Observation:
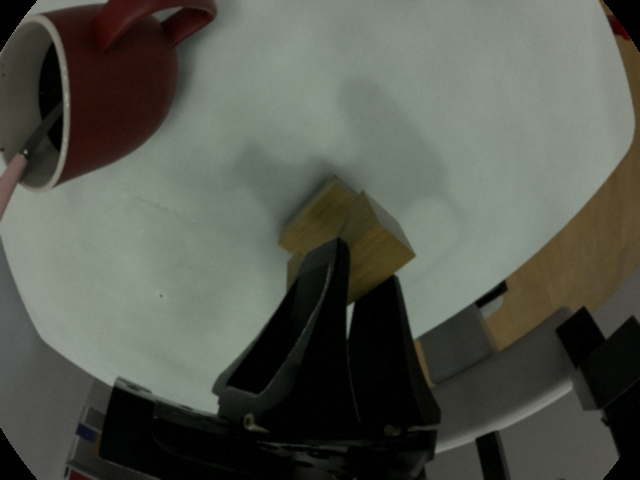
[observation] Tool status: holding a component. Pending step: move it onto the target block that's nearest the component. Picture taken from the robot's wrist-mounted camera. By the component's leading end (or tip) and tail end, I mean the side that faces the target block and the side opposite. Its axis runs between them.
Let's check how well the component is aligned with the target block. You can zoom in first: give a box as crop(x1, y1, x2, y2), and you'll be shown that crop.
crop(210, 100, 460, 350)
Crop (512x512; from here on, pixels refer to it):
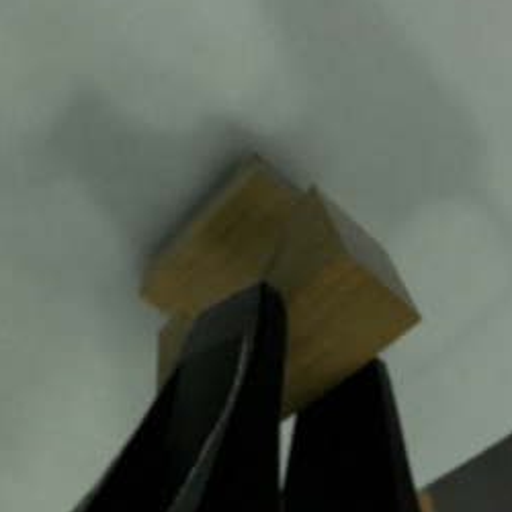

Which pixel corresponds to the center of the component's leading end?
(269, 291)

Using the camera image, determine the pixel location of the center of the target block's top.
(227, 262)

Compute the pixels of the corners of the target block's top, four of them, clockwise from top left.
(258, 168), (327, 226), (203, 339), (135, 296)

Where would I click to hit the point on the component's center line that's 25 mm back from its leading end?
(284, 360)

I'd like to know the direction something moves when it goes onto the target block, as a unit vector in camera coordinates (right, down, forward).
[-0.01, -0.59, 0.81]

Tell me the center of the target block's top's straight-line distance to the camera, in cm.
16.1 cm

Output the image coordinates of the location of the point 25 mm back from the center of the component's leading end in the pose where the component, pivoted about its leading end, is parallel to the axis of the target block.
(277, 358)

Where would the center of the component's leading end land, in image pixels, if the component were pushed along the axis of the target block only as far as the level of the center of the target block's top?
(262, 242)

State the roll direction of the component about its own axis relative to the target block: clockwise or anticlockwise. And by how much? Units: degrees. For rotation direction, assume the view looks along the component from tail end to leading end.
Clockwise, 1.2°

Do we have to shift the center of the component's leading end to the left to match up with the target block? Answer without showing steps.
Yes

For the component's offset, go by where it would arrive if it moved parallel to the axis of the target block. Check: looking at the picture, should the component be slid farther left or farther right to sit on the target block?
Farther left

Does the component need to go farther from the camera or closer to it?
Farther from the camera, by 6.2 mm.

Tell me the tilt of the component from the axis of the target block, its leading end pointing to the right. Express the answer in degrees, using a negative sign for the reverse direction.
-3.6

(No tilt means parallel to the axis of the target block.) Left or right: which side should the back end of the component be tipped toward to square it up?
Left

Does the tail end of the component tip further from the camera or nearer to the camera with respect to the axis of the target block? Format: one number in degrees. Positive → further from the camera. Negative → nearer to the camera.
2.4

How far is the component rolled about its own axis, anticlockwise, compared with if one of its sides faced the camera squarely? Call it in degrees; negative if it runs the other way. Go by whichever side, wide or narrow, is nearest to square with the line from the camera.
35.1

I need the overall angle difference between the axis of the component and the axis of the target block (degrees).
4.3°

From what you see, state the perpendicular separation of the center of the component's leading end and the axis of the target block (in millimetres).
12.6 mm
